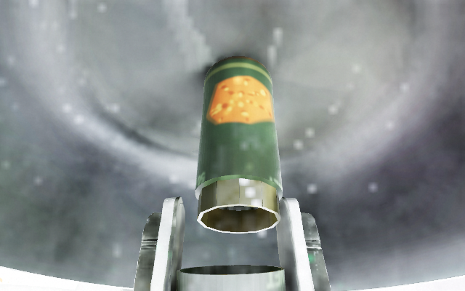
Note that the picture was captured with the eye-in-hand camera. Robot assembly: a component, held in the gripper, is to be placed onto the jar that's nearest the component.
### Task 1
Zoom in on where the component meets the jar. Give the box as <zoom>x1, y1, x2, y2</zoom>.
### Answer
<zoom>120, 81, 330, 291</zoom>
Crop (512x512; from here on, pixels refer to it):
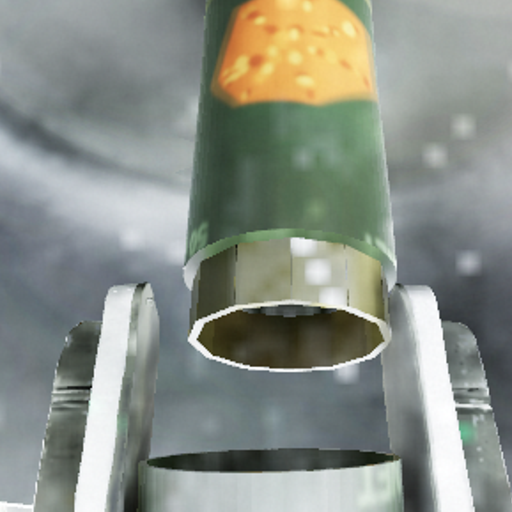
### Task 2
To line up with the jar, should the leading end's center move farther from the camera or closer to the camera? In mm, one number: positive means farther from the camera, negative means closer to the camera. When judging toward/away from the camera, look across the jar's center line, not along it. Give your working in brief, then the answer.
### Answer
Leading end at [270, 458], jar at [290, 341]
Gap along the axis ≈ 20.7 mm
Pushed straight on, it lands at [272, 328]
Its miss has a component of 12.5 px closer to the camera
Scale that way ≈ 2.02 px/mm
Offset = 12.5 / 2.02 = 6.2 mm
So: 6.2
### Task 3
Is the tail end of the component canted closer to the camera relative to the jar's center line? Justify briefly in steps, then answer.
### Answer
If it were straight, the component would be seen about 79° from end-on
It's seen about 95° from end-on
Its tail end leans 95 - 79 = 16° farther from the camera, so its leading end points closer to the camera
So: no
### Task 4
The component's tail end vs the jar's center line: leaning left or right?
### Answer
right
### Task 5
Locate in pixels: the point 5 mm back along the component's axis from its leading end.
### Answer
[270, 494]
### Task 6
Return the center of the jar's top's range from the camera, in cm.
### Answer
12.9 cm
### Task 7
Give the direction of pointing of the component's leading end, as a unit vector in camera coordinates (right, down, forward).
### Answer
[-0.02, -0.95, 0.32]
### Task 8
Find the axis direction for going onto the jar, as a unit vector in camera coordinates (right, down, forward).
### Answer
[0.01, -0.83, 0.56]
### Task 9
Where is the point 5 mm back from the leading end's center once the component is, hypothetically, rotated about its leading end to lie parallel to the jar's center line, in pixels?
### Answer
[269, 494]
